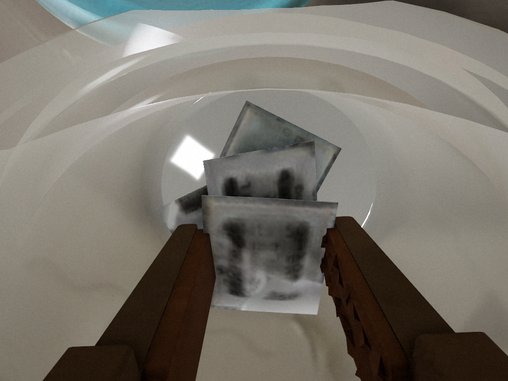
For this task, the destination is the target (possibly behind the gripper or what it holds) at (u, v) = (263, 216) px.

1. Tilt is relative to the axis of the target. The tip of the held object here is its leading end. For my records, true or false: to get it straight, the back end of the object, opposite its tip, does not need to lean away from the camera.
True

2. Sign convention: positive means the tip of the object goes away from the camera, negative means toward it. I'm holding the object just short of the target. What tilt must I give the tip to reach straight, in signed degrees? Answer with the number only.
8

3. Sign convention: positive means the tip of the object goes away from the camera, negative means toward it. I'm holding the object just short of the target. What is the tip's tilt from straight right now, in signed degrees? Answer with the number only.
-8

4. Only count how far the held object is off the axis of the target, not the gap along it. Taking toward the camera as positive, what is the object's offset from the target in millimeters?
-6.5 mm
